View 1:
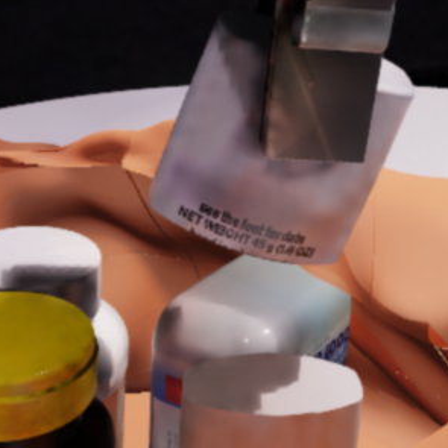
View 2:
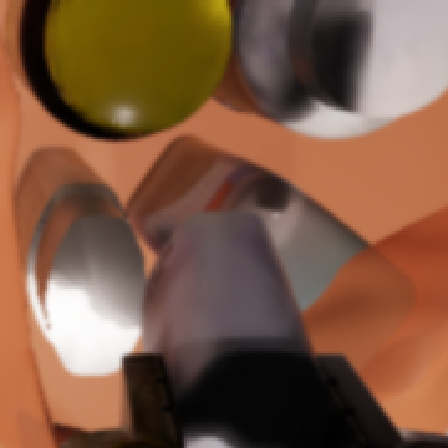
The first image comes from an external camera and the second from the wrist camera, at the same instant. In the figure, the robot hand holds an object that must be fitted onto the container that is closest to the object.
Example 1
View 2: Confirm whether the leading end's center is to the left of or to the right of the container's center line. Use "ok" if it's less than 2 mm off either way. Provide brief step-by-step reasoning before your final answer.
Leading end at [211, 308], container at [97, 298]
Gap along the axis ≈ 30.6 mm
Pushed straight on, it lands at [178, 270]
Its miss has a component of 79.9 px to the right
Scale that way ≈ 4.08 px/mm
Offset = 79.9 / 4.08 = 19.6 mm
So: right

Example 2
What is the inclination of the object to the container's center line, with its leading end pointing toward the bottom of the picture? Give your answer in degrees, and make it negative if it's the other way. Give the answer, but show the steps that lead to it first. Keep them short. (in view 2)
Leading end at [211, 308]
30 mm back along its center line: [232, 399]
If it were straight, that would be at [254, 358]
The difference has a component of 43.4 px toward the bottom of the picture
At about 5.1 px/mm, that's 43.4 / 5.1 = 8.5 mm
Its back end leans asin(8.5 / 30) = 16° that way, so its leading end points toward the top of the picture
So: -16

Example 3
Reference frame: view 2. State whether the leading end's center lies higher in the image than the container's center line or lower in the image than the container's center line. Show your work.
Leading end at [211, 308], container at [97, 298]
Gap along the axis ≈ 30.6 mm
Pushed straight on, it lands at [178, 270]
Its miss has a component of 26.7 px toward the top of the picture
Scale that way ≈ 3.97 px/mm
Offset = 26.7 / 3.97 = 6.7 mm
So: higher
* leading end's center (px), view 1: [245, 221]
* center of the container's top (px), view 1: [272, 382]
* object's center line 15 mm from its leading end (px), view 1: [268, 166]
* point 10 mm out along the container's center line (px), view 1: [275, 343]
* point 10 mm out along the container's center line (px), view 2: [103, 310]
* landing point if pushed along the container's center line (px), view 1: [237, 336]

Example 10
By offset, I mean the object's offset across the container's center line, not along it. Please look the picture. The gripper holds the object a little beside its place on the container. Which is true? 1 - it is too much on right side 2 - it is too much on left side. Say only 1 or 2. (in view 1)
2
